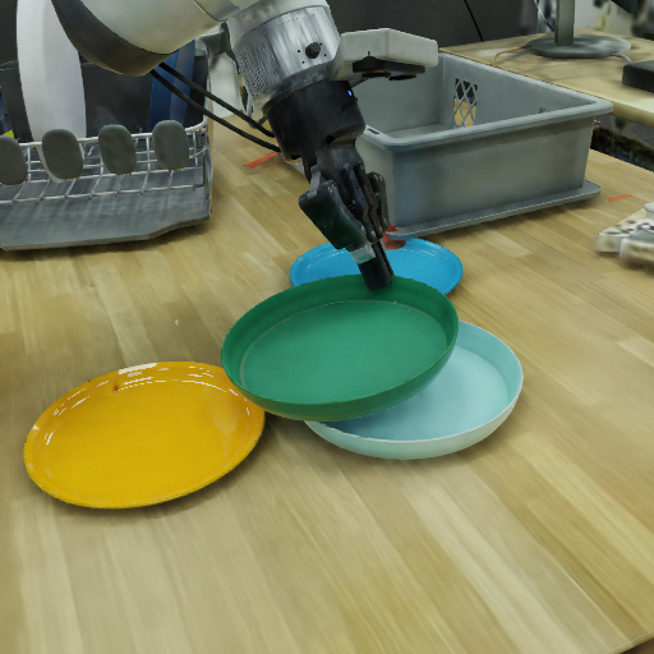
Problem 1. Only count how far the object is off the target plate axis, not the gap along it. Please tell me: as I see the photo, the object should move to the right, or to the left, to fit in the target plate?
To the right

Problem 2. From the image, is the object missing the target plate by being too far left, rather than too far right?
Yes

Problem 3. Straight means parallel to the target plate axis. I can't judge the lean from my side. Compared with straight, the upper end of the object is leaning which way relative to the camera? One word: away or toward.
toward

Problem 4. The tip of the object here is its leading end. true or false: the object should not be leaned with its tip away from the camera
true

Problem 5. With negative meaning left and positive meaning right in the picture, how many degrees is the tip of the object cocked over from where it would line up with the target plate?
6°

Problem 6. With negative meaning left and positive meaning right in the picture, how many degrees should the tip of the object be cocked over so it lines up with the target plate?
-6°

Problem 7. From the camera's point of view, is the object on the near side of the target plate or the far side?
The far side.

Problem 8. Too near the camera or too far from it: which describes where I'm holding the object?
Too far from it.
